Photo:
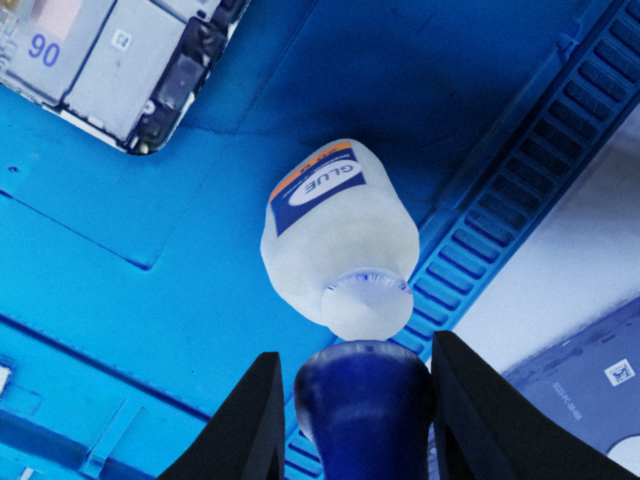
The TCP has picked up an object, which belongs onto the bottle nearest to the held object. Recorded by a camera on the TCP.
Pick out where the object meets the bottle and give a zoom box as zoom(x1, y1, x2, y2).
zoom(200, 110, 570, 480)
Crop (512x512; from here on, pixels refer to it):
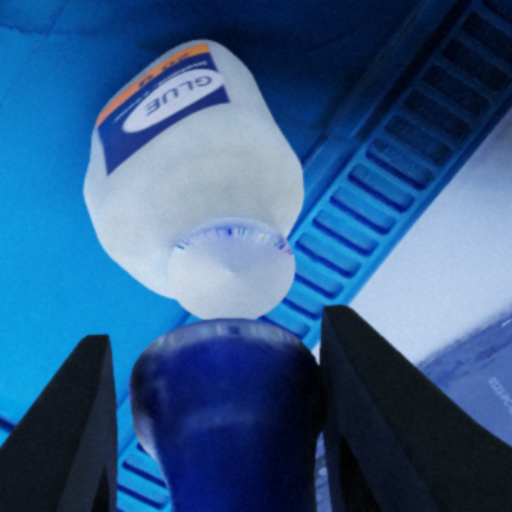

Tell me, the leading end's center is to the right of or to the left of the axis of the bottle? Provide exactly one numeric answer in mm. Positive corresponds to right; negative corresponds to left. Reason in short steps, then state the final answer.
Leading end at (223, 382), bottle at (230, 272)
Gap along the axis ≈ 21.4 mm
Pushed straight on, it lands at (206, 293)
Its miss has a component of 28.7 px left
Scale that way ≈ 7.22 px/mm
Offset = 28.7 / 7.22 = 4.0 mm
So: -4.0

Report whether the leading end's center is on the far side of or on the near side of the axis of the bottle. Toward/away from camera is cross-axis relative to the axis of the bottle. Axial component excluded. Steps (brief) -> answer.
Leading end at (223, 382), bottle at (230, 272)
Gap along the axis ≈ 21.4 mm
Pushed straight on, it lands at (206, 293)
Its miss has a component of 14.4 px to the far side
Scale that way ≈ 6.32 px/mm
Offset = 14.4 / 6.32 = 2.3 mm
So: far side

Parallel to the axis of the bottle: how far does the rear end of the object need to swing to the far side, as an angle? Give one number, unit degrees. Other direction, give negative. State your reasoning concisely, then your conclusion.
If it were straight, the object would be seen about 35° from end-on
It's seen about 46° from end-on
Its rear end leans 46 - 35 = 11° to the far side, so its leading end points to the near side
So: -11

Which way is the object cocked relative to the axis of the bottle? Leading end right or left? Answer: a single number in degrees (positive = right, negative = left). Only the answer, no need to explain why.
2

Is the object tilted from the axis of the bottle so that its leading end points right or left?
right
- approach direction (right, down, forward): [-0.06, -0.38, 0.92]
